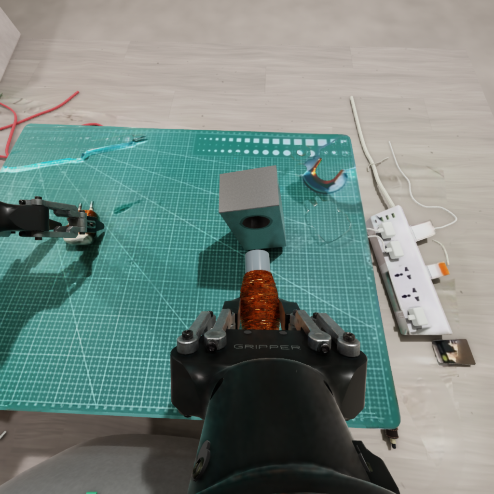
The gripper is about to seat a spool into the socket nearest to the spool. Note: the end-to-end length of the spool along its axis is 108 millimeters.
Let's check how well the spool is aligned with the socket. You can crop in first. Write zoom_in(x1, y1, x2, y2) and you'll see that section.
zoom_in(170, 200, 360, 390)
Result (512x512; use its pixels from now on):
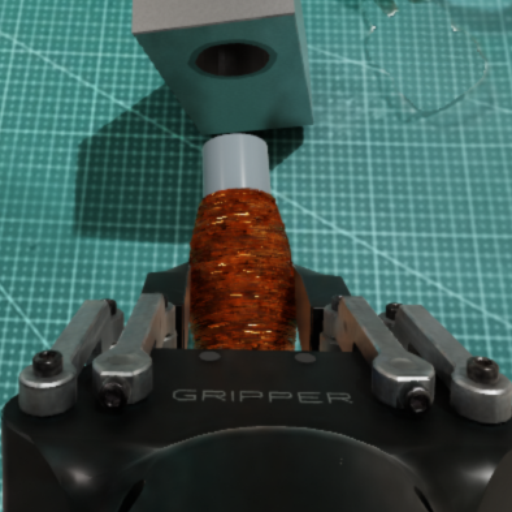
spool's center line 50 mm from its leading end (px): [240, 279]
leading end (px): [234, 148]
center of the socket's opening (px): [232, 60]
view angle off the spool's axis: 63.2 degrees
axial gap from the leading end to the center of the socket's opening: 37.3 mm
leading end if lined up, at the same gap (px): [235, 149]
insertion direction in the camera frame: [-0.02, -0.94, 0.35]
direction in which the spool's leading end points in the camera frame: [-0.02, -0.87, 0.48]
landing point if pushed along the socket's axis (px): [231, 60]

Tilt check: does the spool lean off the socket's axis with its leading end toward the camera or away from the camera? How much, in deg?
away, 8.5 degrees

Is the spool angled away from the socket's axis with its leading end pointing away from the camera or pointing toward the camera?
away

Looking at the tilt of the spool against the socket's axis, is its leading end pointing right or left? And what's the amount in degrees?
left, 0.5 degrees
